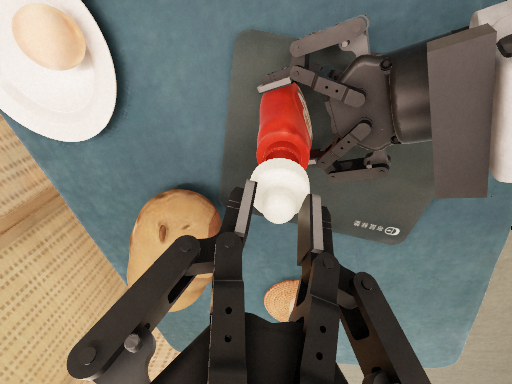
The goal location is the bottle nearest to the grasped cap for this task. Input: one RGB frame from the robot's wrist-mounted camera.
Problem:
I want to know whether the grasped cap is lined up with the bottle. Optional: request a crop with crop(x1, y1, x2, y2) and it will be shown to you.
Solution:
crop(220, 110, 340, 230)
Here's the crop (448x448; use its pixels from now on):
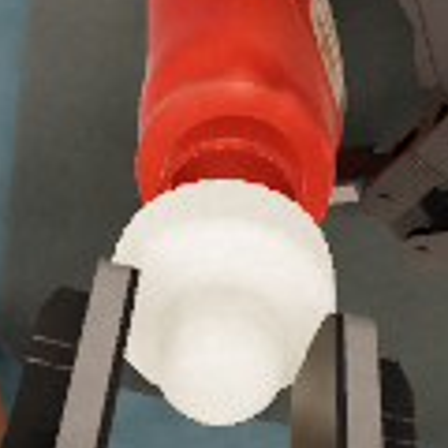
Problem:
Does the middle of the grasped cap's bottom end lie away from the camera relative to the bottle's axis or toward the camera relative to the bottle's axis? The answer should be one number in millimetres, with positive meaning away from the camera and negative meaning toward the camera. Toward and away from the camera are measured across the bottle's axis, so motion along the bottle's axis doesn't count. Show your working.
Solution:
Leading end at (221, 275), bottle at (229, 207)
Gap along the axis ≈ 26.6 mm
Pushed straight on, it lands at (229, 207)
Its miss has a component of 0.0 px away from the camera
Scale that way ≈ 4.46 px/mm
Offset = 0.0 / 4.46 = 0.0 mm
Answer: 0.0
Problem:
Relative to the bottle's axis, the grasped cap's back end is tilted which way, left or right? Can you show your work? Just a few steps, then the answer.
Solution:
Leading end at (221, 275)
30 mm back along its center line: (218, 384)
If it were straight, that would be at (208, 377)
The difference has a component of 10.6 px right
At about 6.63 px/mm, that's 10.6 / 6.63 = 1.6 mm
Its back end leans asin(1.6 / 30) = 3° that way, so its leading end points left
Answer: right
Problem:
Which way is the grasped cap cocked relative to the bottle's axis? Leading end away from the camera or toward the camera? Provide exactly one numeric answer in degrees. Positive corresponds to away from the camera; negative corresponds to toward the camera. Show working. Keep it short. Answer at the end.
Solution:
If it were straight, the grasped cap would be seen about 31° from end-on
It's seen about 33° from end-on
Its back end leans 33 - 31 = 2° away from the camera, so its leading end points toward the camera
Answer: -2
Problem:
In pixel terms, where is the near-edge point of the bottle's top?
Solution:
(238, 137)
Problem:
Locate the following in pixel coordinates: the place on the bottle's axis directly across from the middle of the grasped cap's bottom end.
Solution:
(221, 275)
